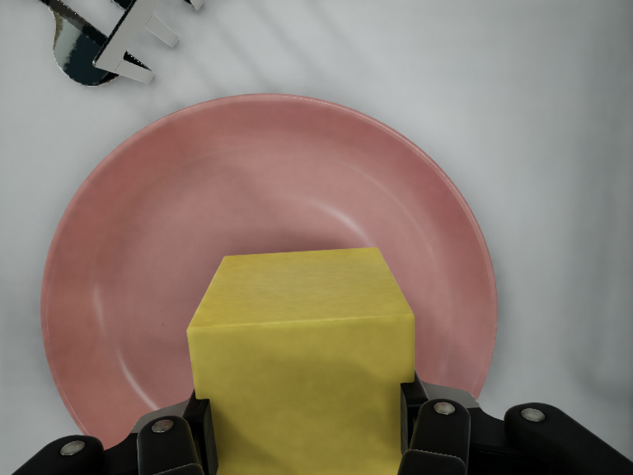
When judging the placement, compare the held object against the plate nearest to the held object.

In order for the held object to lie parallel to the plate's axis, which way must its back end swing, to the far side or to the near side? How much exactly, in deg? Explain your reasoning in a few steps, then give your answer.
Leading end at [305, 320]
50 mm back along its center line: [306, 394]
If it were straight, that would be at [306, 382]
The difference has a component of 11.7 px to the far side
At about 3.07 px/mm, that's 11.7 / 3.07 = 3.8 mm
Its back end leans asin(3.8 / 50) = 4° that way, so its leading end points to the near side
Answer: near side, 4°

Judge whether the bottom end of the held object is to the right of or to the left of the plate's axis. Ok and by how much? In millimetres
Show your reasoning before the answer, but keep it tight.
Leading end at [305, 320], plate at [272, 330]
Gap along the axis ≈ 12.6 mm
Pushed straight in, it lands at [305, 309]
Its miss has a component of 31.0 px right
Scale that way ≈ 2.32 px/mm
Offset = 31.0 / 2.32 = 13.4 mm
Answer: right, 13.4 mm

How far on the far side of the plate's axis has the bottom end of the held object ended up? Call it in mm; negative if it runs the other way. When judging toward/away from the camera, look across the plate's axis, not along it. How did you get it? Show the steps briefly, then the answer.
Leading end at [305, 320], plate at [272, 330]
Gap along the axis ≈ 12.6 mm
Pushed straight in, it lands at [305, 309]
Its miss has a component of 23.1 px to the near side
Scale that way ≈ 2.2 px/mm
Offset = 23.1 / 2.2 = 10.5 mm
Answer: -10.5

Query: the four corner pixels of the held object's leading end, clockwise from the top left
[223, 255], [378, 246], [380, 380], [238, 389]

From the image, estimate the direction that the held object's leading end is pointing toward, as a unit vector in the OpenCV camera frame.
[-0.03, -0.27, 0.96]
